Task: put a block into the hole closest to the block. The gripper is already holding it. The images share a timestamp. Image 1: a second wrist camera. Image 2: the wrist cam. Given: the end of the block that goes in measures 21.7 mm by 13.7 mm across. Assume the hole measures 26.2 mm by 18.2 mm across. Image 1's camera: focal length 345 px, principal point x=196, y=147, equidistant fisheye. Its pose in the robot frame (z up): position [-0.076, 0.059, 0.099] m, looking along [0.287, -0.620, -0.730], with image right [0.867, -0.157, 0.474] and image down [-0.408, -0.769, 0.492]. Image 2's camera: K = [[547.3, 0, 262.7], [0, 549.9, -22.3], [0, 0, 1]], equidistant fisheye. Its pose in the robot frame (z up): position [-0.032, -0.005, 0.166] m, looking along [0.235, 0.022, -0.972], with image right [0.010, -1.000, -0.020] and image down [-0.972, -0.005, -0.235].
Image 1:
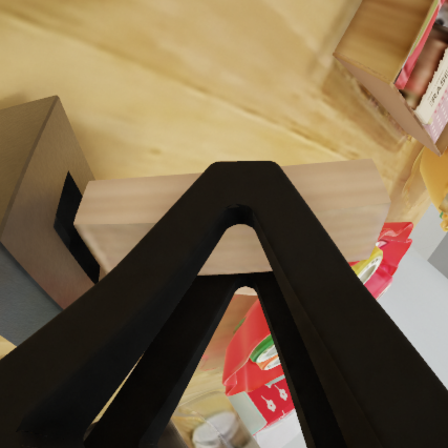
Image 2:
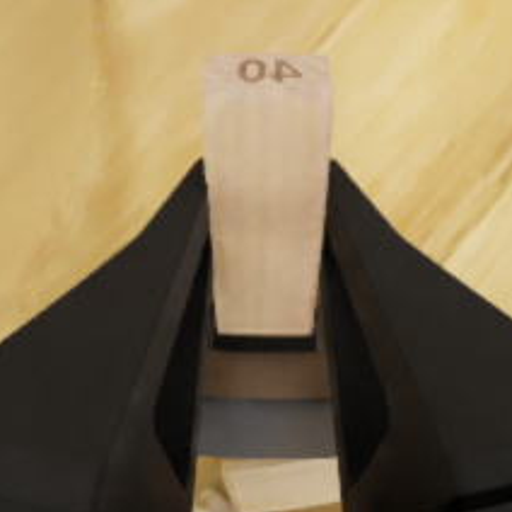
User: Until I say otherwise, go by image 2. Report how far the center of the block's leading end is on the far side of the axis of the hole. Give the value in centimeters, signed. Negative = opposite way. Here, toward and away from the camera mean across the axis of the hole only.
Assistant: 0.01

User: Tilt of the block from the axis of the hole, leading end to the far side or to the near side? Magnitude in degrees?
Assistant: 8° to the far side

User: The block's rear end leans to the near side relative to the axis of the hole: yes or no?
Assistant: yes

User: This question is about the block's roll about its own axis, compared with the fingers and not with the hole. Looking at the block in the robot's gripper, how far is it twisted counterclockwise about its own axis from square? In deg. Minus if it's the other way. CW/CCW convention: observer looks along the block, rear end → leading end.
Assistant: -1
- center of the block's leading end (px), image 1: x=96, y=230
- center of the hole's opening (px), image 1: x=82, y=231
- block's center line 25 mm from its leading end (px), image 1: x=196, y=227
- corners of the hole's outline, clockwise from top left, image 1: x=68, y=168, x=103, y=234, x=97, y=289, x=52, y=227
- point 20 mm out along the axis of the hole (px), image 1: x=159, y=220
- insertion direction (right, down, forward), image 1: [-0.98, 0.18, 0.03]
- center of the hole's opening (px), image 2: x=264, y=325
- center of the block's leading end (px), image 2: x=265, y=314
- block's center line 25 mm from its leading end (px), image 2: x=265, y=244
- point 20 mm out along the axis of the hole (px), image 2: x=264, y=264
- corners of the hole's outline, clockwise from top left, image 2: x=213, y=298, x=317, y=300, x=321, y=352, x=205, y=350
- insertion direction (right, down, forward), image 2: [0.00, 0.98, 0.18]
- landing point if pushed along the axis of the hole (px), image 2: x=265, y=325
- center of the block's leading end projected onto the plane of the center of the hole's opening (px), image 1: x=82, y=231

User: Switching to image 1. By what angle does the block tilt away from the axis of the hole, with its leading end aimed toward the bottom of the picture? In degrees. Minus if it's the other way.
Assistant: -6
